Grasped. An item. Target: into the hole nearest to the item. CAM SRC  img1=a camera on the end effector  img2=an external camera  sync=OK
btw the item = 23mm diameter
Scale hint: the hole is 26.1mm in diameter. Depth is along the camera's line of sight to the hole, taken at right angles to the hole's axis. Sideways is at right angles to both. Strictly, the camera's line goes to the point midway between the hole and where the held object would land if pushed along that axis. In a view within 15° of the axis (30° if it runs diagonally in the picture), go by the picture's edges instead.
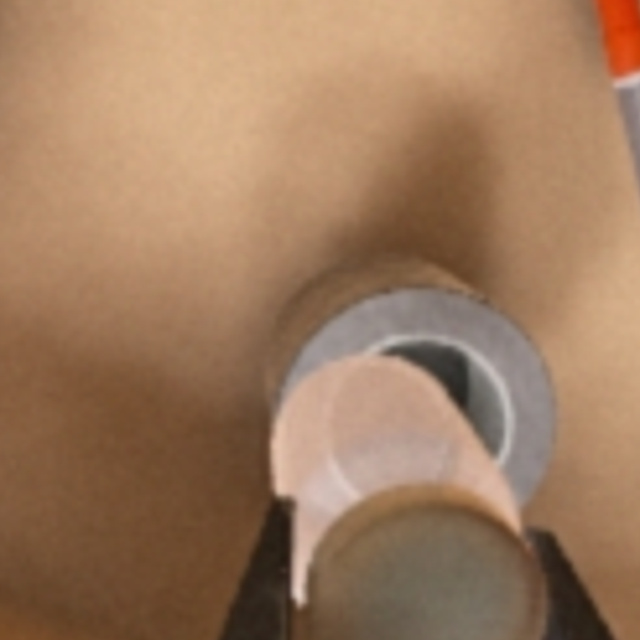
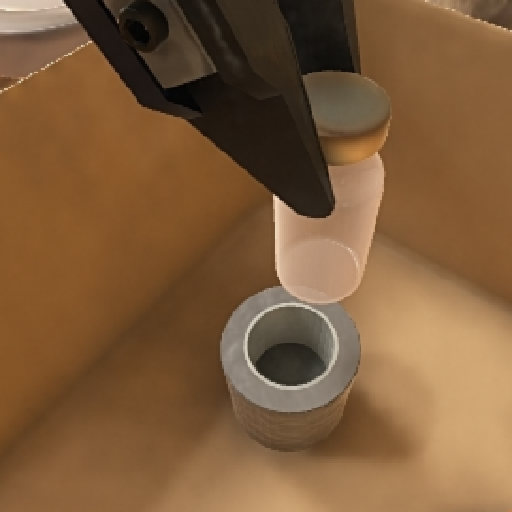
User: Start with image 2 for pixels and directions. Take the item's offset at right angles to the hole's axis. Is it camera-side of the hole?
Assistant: No.

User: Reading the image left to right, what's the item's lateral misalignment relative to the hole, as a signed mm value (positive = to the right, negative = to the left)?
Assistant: +6.2 mm

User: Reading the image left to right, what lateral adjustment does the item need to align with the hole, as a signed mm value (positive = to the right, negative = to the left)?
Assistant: -6.2 mm

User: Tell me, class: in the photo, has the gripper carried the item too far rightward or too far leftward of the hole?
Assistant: It has carried it too far rightward.
